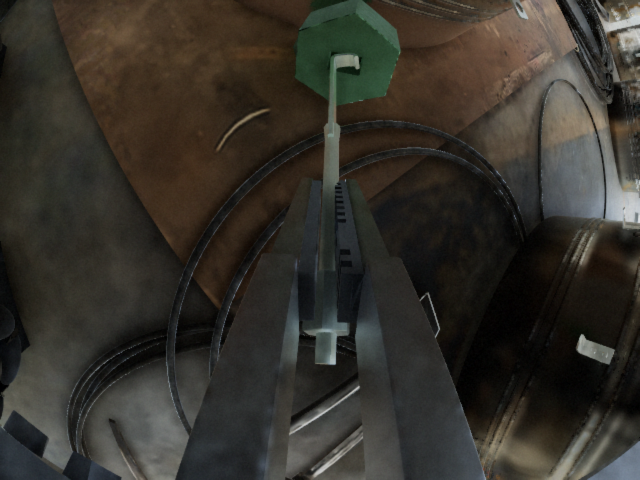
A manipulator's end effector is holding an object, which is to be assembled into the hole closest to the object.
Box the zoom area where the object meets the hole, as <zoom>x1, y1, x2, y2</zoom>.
<zoom>300, 10, 400, 110</zoom>
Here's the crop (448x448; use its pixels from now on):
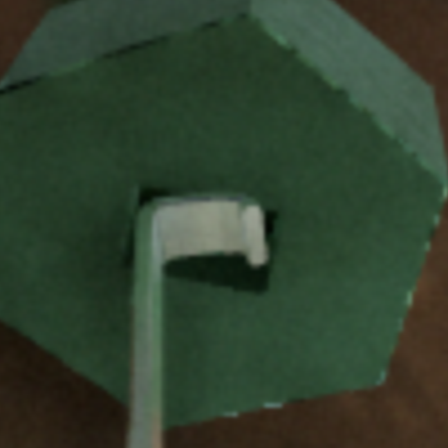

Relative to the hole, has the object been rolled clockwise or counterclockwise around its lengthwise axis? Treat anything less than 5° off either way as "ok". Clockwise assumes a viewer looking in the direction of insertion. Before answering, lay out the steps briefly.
Across its leading end, its midline runs from [151, 226] to [248, 215]
Matched to the hole, that would run from [151, 213] to [248, 228]
So it's rolled about 17° counterclockwise
Answer: Counterclockwise

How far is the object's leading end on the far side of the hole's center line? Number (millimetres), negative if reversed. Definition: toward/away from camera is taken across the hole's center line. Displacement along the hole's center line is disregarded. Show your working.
Leading end at [200, 220], hole at [200, 240]
Gap along the axis ≈ 1.4 mm
Pushed straight in, it lands at [201, 216]
Its miss has a component of 23.5 px toward the camera
Scale that way ≈ 6.66 px/mm
Offset = 23.5 / 6.66 = 3.5 mm
Answer: -3.5

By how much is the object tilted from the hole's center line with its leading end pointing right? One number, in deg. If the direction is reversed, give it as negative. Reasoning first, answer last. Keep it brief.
Leading end at [200, 220]
30 mm back along its center line: [206, 336]
If it were straight, that would be at [176, 334]
The difference has a component of 30.0 px right
At about 9.36 px/mm, that's 30.0 / 9.36 = 3.2 mm
Its back end leans asin(3.2 / 30) = 6° that way, so its leading end points left
Answer: -6

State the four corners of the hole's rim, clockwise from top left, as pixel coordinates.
[132, 183], [286, 214], [265, 296], [118, 266]
